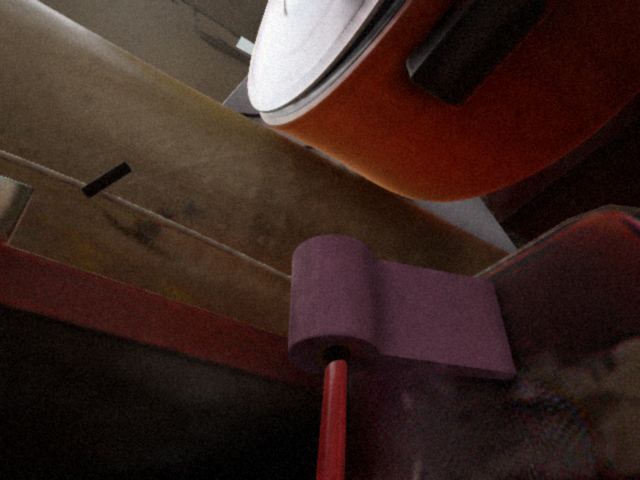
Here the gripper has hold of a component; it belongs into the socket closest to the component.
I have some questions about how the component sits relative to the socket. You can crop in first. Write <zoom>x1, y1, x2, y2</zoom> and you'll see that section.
<zoom>190, 260, 410, 480</zoom>
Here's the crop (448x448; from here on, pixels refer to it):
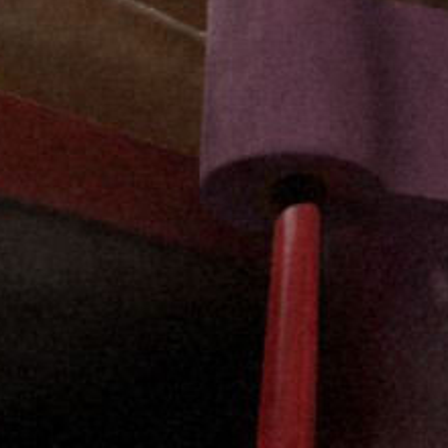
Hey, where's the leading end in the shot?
(296, 221)
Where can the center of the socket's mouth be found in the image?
(293, 196)
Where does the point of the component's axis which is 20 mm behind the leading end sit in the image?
(291, 336)
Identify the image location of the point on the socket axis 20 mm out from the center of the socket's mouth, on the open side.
(294, 307)
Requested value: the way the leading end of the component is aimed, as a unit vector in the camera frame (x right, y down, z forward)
[0.06, -0.68, 0.73]
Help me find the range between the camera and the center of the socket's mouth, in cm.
18.4 cm
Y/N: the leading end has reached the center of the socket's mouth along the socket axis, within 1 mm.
No
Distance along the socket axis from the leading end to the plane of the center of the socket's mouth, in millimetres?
9.5 mm
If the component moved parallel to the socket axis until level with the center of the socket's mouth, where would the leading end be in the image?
(295, 169)
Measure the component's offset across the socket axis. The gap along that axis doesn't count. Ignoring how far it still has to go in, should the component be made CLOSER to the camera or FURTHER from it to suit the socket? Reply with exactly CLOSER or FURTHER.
FURTHER
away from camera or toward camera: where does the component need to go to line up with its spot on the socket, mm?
away from camera, 10.7 mm
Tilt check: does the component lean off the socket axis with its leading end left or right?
Right
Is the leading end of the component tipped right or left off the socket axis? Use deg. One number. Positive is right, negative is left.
3
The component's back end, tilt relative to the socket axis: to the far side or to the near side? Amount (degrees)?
8° to the near side
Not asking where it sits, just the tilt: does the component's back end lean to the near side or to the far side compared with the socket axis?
Near side
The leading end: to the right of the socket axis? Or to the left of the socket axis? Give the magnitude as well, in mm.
0.5 mm right
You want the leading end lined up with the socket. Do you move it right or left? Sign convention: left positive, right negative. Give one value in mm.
0.5
